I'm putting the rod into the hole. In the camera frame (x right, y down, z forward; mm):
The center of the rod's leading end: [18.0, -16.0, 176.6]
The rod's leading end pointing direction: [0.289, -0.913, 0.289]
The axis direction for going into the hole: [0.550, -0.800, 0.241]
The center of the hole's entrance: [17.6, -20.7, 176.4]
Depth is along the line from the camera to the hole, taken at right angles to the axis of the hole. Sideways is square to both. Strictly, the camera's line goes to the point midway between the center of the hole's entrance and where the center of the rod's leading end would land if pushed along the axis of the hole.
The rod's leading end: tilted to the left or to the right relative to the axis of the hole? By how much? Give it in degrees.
16° left

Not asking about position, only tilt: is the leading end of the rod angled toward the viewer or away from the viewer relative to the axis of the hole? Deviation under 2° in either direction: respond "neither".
Away

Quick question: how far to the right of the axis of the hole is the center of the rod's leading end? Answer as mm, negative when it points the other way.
3

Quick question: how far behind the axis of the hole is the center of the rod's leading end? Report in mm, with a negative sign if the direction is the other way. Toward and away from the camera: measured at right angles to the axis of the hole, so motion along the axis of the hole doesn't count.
1
